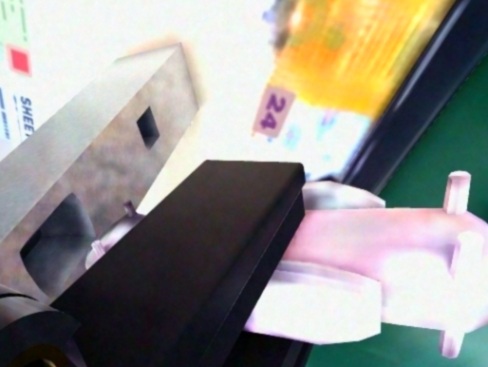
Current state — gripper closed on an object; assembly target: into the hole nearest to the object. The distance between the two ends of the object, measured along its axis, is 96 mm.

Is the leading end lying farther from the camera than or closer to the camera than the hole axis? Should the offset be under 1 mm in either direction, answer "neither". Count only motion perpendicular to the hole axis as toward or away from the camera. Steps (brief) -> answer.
Leading end at [97, 245], hole at [62, 243]
Gap along the axis ≈ 12.9 mm
Pushed straight in, it lands at [65, 244]
Its miss has a component of 3.2 px farther from the camera
Scale that way ≈ 2.13 px/mm
Offset = 3.2 / 2.13 = 1.5 mm
Final answer: Farther

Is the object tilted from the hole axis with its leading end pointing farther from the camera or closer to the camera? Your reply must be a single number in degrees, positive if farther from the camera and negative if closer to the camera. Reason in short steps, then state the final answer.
If it were straight, the object would be seen about 53° from end-on
It's seen about 50° from end-on
Its back end leans 53 - 50 = 3° closer to the camera, so its leading end points farther from the camera
Final answer: +3

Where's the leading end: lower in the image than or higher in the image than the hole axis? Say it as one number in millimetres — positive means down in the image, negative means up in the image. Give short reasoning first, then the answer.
Leading end at [97, 245], hole at [62, 243]
Gap along the axis ≈ 12.9 mm
Pushed straight in, it lands at [65, 244]
Its miss has a component of 1.3 px down in the image
Scale that way ≈ 3.09 px/mm
Offset = 1.3 / 3.09 = 0.4 mm
Final answer: +0.4

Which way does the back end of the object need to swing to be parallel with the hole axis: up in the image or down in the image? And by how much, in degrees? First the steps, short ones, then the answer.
Leading end at [97, 245]
50 mm back along its center line: [256, 255]
If it were straight, that would be at [258, 251]
The difference has a component of 4.3 px down in the image
At about 4.08 px/mm, that's 4.3 / 4.08 = 1.1 mm
Its back end leans asin(1.1 / 50) = 1° that way, so its leading end points up in the image
Final answer: 1 degree up
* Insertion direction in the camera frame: [-0.88, -0.01, 0.48]
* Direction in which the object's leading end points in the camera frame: [-0.86, -0.03, 0.52]
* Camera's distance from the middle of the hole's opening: 12.9 cm
